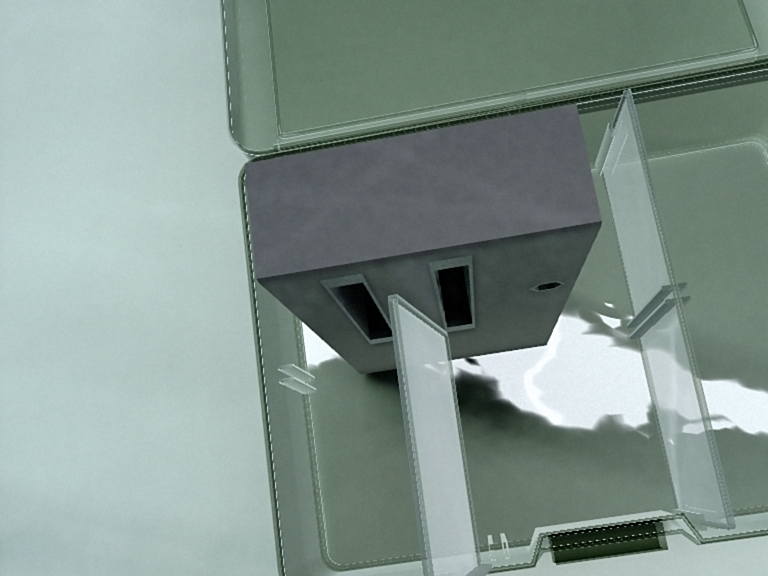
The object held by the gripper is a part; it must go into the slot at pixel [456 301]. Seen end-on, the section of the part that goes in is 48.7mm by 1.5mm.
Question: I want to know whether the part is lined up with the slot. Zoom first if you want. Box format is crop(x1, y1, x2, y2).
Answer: crop(180, 106, 650, 576)
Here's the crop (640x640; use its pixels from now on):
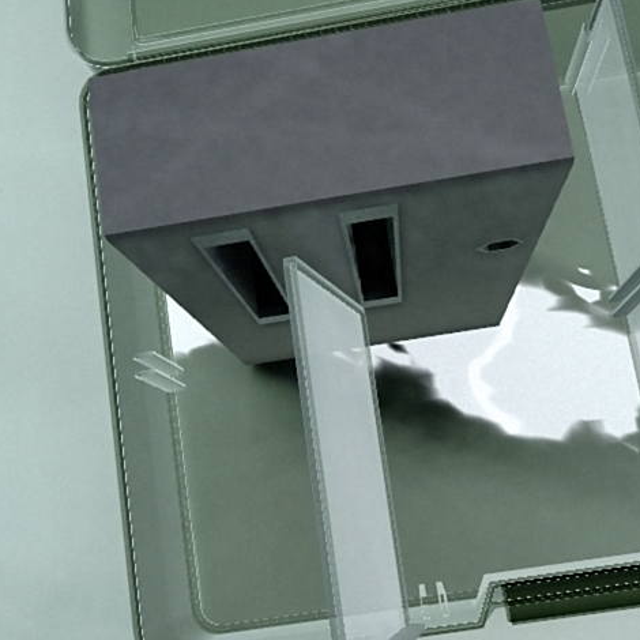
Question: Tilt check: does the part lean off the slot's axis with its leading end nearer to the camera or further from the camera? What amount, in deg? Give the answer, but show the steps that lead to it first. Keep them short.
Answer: If it were straight, the part would be seen about 78° from end-on
It's seen about 79° from end-on
Its tail end leans 79 - 78 = 1° further from the camera, so its leading end points nearer to the camera
Answer: 1 degree nearer
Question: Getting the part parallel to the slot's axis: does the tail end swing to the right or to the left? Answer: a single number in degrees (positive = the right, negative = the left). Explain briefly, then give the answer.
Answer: Leading end at (328, 286)
30 mm back along its center line: (356, 487)
If it were straight, that would be at (359, 486)
The difference has a component of 2.9 px to the left
At about 6.9 px/mm, that's 2.9 / 6.9 = 0.4 mm
Its tail end leans asin(0.4 / 30) = 1° that way, so its leading end points to the right
Answer: 1
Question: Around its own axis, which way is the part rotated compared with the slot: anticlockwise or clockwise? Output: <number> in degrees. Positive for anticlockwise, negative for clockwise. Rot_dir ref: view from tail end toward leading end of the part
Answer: 9
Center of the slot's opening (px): (376, 265)
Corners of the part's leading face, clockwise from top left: (282, 256), (293, 254), (364, 308), (355, 310)
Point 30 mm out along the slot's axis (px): (409, 464)
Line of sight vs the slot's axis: 77 degrees
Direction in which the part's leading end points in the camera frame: [-0.12, -0.96, 0.24]
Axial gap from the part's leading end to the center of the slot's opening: 2.0 mm
